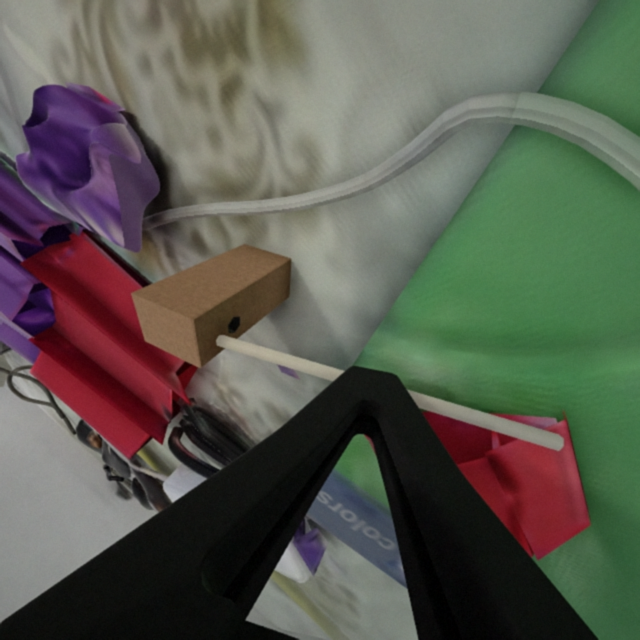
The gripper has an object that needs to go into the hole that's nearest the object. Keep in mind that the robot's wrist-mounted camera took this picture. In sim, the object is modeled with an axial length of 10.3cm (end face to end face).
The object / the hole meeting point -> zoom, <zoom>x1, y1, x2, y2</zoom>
<zoom>140, 260, 280, 400</zoom>
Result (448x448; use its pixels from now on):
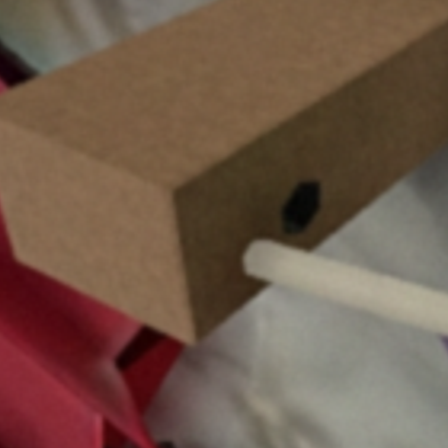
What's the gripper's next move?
Swing the object's tail end 6° down in the image and 2° toward the camera, pivoting on its leading end. Move the object 7.0 mm up in the image and 5.6 mm away from the camera. Then guide it straight in.
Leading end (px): (252, 255)
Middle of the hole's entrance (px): (302, 207)
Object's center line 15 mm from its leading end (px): (375, 293)
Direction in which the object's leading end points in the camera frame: [-0.94, -0.24, 0.25]
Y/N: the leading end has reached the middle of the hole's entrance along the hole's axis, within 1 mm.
Yes
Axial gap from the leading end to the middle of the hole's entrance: 0.6 mm
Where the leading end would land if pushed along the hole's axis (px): (248, 253)
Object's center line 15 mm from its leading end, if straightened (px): (367, 306)
